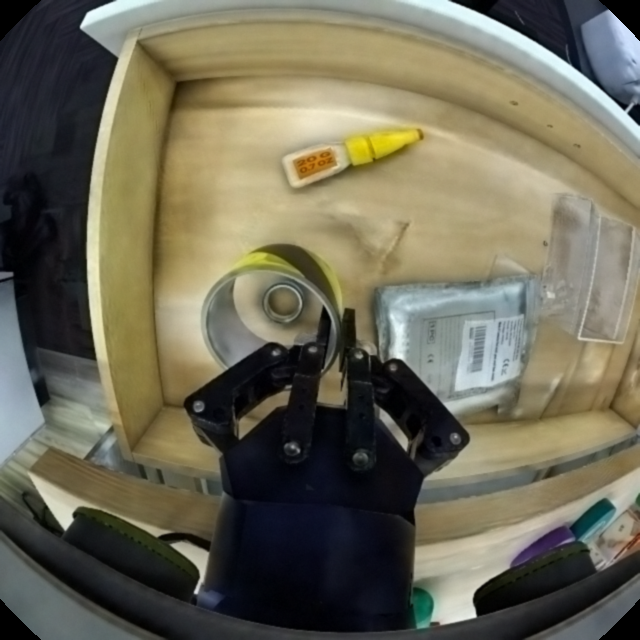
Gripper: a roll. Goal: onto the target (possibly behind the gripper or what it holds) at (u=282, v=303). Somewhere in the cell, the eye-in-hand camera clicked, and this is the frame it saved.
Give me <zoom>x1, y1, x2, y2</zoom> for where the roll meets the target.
<zoom>190, 210, 380, 400</zoom>
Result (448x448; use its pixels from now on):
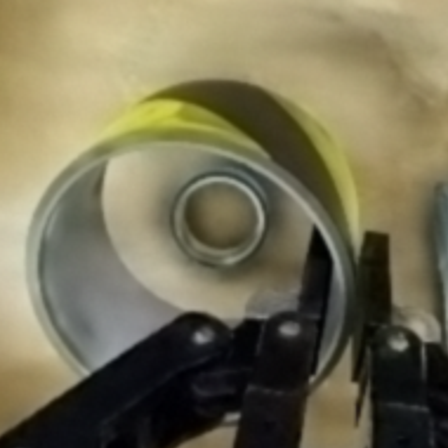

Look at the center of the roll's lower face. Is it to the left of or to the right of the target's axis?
right

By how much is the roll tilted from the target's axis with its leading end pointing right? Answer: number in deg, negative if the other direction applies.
6

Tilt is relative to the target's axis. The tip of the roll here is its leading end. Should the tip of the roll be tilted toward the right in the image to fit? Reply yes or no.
no

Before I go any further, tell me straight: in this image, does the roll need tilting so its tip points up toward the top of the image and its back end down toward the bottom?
No

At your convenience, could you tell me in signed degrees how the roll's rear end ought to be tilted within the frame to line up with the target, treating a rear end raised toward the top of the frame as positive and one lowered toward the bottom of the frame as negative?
+11°

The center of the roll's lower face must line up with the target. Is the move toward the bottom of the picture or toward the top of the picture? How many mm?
down, 7 mm
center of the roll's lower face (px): (219, 213)
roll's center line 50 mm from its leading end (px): (184, 292)
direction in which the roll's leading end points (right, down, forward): [0.07, -0.46, 0.89]

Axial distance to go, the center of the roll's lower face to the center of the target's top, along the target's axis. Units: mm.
Can't tell exactly when looking along the axis: probably 1 to 26 mm. A look from the side would settle it.
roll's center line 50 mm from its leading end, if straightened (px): (202, 257)
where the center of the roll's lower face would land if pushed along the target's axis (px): (224, 200)
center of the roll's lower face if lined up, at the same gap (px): (213, 235)
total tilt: 12°
